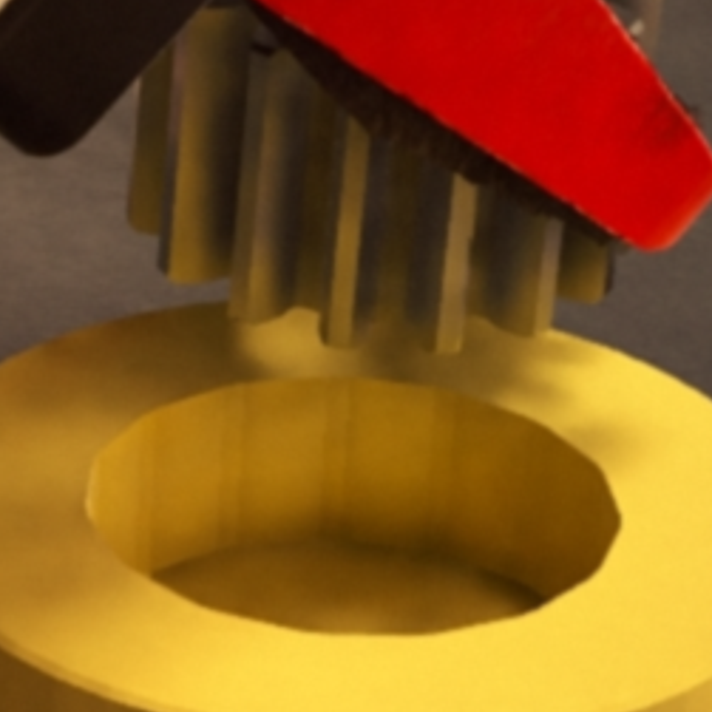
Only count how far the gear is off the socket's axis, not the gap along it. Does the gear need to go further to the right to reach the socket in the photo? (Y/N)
N
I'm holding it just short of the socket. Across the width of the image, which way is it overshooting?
To the right.
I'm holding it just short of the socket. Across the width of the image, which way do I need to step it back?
To the left.
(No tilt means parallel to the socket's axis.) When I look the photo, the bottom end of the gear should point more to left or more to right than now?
right
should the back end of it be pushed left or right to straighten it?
left
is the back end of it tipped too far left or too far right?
right
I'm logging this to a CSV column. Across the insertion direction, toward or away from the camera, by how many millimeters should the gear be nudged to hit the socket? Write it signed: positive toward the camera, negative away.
29
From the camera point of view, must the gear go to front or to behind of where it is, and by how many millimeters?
To front, 29 mm
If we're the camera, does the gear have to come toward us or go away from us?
toward us
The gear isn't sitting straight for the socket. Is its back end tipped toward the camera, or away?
Toward
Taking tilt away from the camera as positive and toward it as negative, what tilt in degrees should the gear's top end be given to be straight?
+4°
